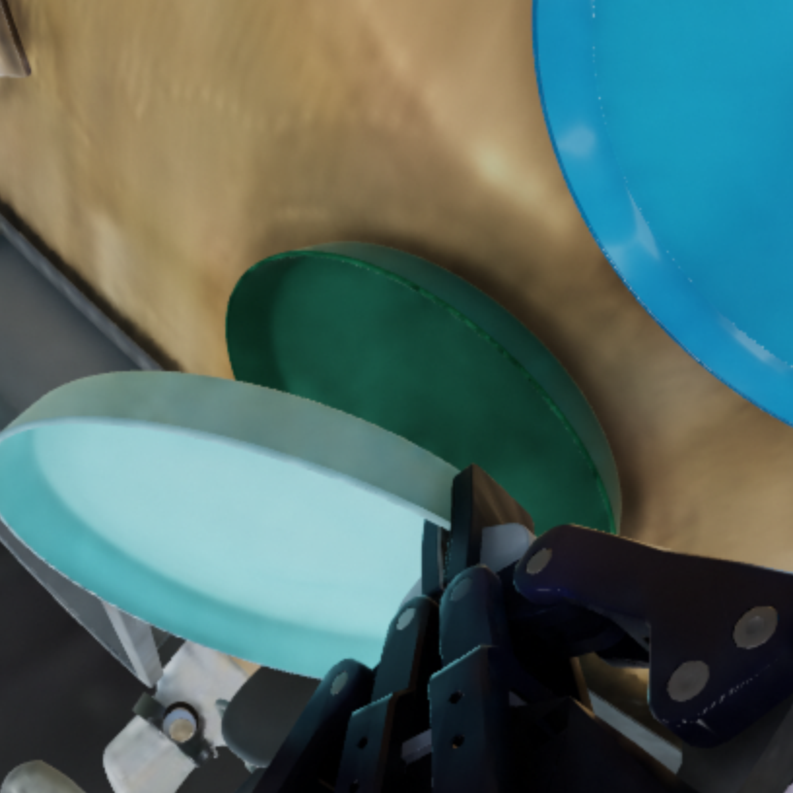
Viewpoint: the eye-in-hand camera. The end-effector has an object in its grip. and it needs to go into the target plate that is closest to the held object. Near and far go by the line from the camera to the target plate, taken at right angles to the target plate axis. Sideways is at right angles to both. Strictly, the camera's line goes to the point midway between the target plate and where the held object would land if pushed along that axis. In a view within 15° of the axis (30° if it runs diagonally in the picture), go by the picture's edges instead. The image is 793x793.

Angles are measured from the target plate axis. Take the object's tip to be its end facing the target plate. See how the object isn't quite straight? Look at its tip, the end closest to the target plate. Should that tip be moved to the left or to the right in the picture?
Right
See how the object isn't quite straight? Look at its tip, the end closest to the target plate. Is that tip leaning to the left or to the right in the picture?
Left
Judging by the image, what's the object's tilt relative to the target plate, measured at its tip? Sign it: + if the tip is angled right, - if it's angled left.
-23.6°
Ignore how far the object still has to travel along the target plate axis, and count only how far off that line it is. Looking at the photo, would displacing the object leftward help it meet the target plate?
No
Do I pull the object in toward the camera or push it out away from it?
Push it out away from the camera, 26 mm.
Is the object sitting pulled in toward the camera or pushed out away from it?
Pulled in toward the camera, 26 mm.
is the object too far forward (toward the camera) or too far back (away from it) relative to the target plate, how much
too far forward, 26 mm
